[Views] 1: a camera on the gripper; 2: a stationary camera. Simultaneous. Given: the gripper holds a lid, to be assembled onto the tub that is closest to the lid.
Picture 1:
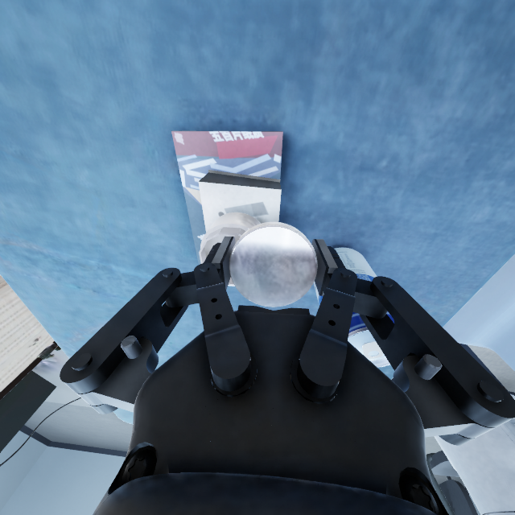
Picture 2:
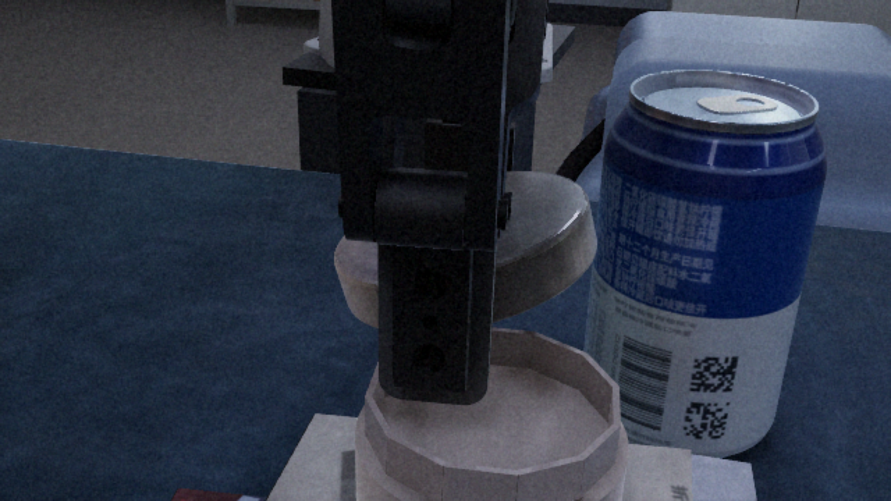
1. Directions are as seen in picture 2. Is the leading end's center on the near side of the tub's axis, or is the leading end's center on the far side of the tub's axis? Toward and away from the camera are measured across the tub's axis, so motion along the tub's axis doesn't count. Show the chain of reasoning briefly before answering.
Picture 2: leading end at (471, 269), tub at (494, 390)
Picture 1: leading end at (272, 262), tub at (231, 261)
Let g be the gap along the axis, d the offset away from picture 2's camera, and s the offset to the right in picture 2
s ≈ -6.2 mm
In picture 2 it looks 26.9 mm out along the axis: 0.83 g + 0.56 d + 0.01 s = 26.9
In picture 1 it looks 28.0 mm across the axis (right is positive): 0.92 d + 0.39 s = 28.0
Solving: g = 10.2 mm, d = 33.1 mm
So: Far side

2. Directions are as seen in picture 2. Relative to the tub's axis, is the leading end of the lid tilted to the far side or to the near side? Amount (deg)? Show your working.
Leading end at (471, 269)
10 mm back along its center line: (460, 230)
If it were straight, that would be at (472, 230)
The difference has a component of 0.5 px to the far side
At about 1.87 px/mm, that's 0.5 / 1.87 = 0.3 mm
Its tail end leans asin(0.3 / 10) = 2° that way, so its leading end points to the near side
So: 2° to the near side
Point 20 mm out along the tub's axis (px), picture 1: (225, 277)
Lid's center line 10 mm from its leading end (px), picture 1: (272, 267)
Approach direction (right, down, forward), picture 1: [0.08, -0.55, 0.83]
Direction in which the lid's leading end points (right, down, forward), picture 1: [0.07, -0.30, 0.95]
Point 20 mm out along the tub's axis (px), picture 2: (499, 304)
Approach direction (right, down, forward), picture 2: [-0.03, 0.90, 0.44]
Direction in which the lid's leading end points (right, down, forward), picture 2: [0.24, 0.89, 0.39]
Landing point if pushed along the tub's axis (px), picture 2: (469, 309)
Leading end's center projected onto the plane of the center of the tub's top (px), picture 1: (272, 254)
